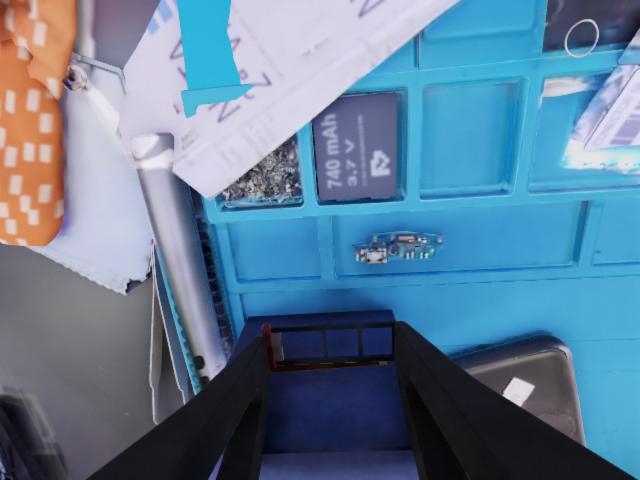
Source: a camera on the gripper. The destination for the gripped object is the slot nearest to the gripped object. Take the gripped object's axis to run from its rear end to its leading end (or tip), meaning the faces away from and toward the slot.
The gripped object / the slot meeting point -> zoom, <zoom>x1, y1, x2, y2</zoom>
<zoom>240, 160, 560, 480</zoom>
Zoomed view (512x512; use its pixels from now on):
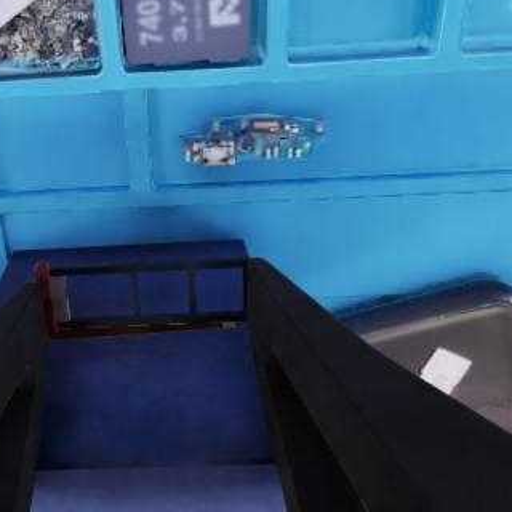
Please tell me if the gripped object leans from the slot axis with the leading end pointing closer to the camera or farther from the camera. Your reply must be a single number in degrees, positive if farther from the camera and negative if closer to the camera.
0
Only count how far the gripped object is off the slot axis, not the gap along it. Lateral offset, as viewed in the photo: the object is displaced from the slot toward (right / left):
Right
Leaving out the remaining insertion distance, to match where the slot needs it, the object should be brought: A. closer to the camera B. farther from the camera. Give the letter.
B
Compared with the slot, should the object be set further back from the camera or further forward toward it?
Further back
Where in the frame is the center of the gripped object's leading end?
[147, 330]
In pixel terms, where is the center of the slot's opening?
[131, 331]
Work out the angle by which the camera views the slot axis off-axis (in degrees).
49°
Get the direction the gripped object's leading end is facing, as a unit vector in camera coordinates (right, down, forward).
[0.07, 0.95, 0.31]
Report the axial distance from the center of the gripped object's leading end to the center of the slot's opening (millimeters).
10.7 mm
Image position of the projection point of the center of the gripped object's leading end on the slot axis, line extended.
[128, 292]
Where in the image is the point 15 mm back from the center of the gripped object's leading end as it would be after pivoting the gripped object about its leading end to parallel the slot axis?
[141, 266]
